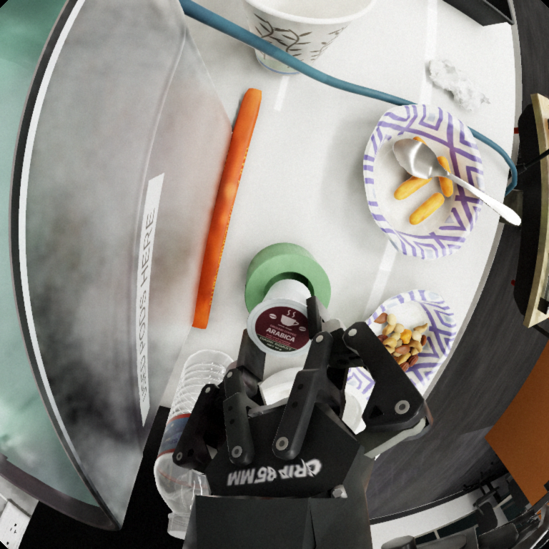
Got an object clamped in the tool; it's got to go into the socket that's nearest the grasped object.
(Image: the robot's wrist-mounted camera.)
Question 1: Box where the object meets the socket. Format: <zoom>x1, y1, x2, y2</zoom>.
<zoom>230, 240, 330, 340</zoom>
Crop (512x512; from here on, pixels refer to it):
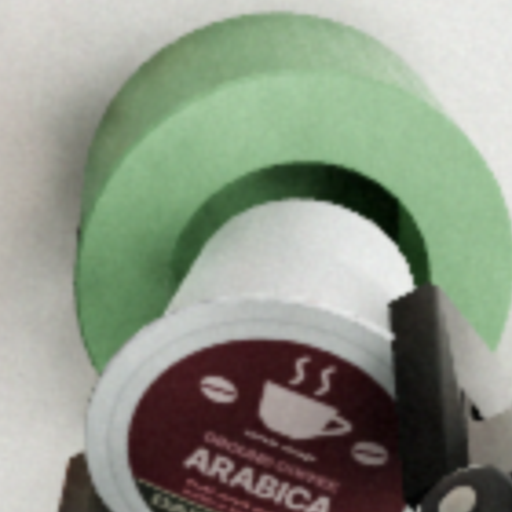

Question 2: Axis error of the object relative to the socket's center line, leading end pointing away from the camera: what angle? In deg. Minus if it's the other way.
-2

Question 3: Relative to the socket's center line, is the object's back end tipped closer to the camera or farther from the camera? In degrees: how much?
2 degrees farther

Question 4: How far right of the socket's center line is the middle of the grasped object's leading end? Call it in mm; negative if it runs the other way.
0.1

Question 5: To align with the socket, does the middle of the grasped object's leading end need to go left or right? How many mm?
0.1 mm left

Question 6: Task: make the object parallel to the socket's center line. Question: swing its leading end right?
no

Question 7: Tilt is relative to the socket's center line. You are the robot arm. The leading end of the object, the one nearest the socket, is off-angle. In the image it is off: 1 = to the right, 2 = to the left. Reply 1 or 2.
1
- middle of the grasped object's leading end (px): (303, 297)
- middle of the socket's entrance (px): (299, 288)
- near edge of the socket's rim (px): (264, 167)
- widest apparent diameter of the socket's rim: 267 px
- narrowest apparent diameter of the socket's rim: 241 px
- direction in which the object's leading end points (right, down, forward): [0.14, -0.41, 0.90]
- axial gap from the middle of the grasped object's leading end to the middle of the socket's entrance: 3.8 mm
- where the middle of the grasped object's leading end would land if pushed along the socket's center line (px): (300, 288)
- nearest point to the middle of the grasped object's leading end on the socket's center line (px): (302, 297)
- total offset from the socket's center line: 0.1 mm
